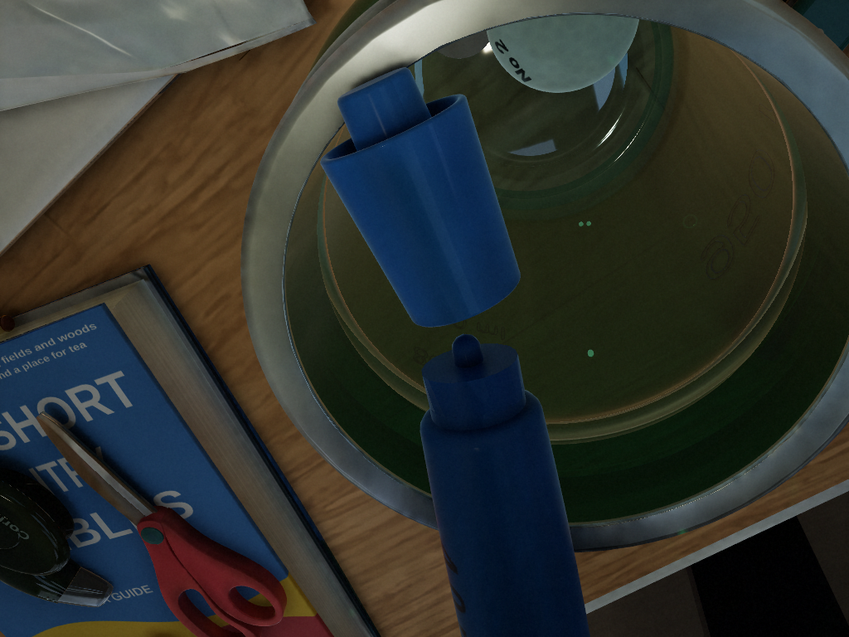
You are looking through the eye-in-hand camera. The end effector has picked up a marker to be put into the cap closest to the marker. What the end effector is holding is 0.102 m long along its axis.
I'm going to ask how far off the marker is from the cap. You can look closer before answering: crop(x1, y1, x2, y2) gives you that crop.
crop(210, 160, 680, 630)
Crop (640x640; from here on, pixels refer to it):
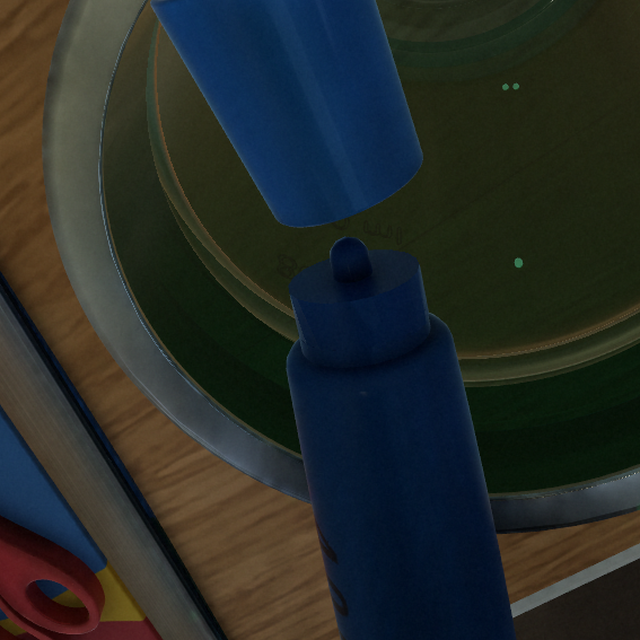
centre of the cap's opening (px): (348, 186)
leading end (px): (345, 237)
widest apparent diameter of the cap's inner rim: 144 px
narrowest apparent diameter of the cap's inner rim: 50 px
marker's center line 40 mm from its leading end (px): (420, 598)
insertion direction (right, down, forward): [-0.40, -0.85, -0.35]
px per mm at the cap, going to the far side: 3.9
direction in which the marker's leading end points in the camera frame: [-0.21, -0.93, -0.29]
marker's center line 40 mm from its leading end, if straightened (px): (489, 557)
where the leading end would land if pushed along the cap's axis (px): (326, 194)
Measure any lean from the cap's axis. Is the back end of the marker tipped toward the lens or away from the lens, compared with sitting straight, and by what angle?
Toward the lens, 4°
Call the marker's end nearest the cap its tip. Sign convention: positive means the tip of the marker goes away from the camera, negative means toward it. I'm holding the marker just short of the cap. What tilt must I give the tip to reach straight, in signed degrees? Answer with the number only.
-4
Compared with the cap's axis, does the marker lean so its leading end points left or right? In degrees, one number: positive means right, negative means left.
+12
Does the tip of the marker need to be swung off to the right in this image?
No.
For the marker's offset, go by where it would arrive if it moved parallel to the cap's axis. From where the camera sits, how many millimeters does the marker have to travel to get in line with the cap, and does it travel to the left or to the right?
2.2 mm, to the right
